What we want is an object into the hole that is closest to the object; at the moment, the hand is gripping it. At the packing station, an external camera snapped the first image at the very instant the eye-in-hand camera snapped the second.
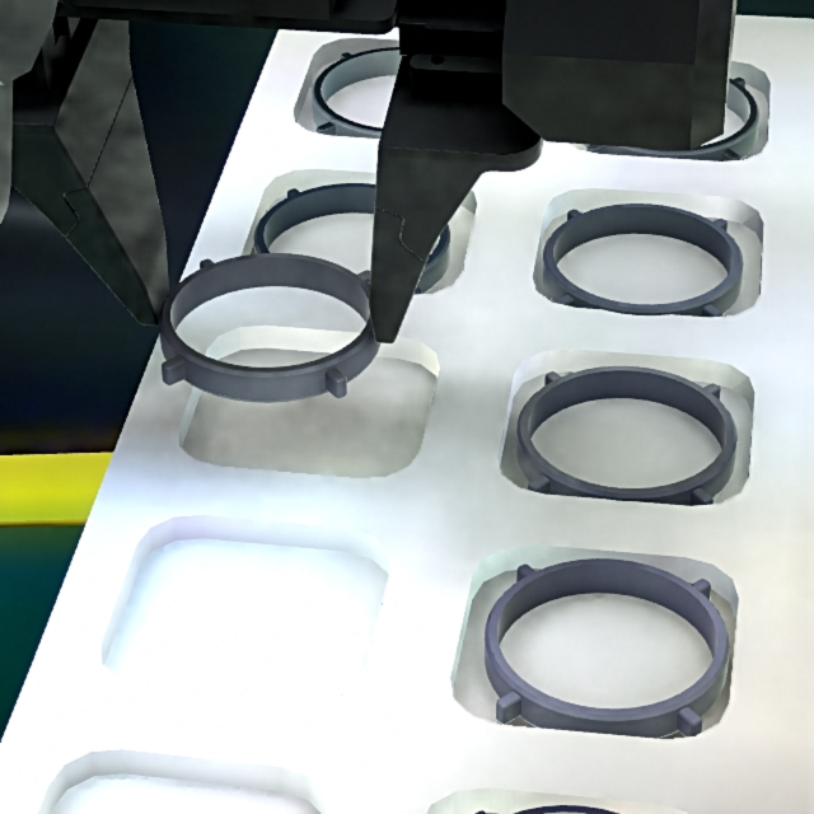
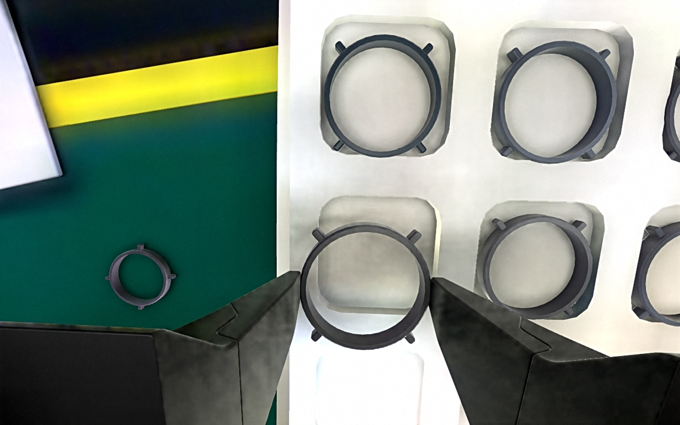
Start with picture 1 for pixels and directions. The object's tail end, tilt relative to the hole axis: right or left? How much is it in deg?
0°

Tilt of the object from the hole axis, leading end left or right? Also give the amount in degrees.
0°

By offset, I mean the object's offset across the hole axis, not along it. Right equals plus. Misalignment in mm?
-7.8 mm

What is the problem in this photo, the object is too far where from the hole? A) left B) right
A

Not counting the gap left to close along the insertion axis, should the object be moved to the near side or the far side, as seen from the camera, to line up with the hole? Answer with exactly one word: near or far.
far

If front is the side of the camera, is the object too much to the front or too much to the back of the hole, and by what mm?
Too much to the front, 3.3 mm.

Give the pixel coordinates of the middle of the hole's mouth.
[310, 399]

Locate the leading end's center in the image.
[271, 340]

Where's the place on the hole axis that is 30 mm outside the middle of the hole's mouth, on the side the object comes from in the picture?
[306, 282]

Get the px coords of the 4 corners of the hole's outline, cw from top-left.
[216, 321], [447, 340], [413, 483], [164, 462]

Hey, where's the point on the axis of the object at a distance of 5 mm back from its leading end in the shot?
[270, 320]

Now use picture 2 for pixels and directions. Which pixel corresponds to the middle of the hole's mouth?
[377, 256]

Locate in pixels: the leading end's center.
[363, 282]

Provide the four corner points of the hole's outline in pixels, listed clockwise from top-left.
[318, 192], [444, 197], [433, 316], [315, 312]

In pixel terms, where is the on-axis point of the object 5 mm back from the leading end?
[364, 287]

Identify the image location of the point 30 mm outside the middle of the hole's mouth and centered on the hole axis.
[387, 282]

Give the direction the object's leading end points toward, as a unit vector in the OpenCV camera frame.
[0.00, -0.14, 0.99]

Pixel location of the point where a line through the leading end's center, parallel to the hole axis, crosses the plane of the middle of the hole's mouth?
[360, 266]

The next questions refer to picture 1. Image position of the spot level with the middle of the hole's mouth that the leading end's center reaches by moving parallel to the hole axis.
[274, 409]
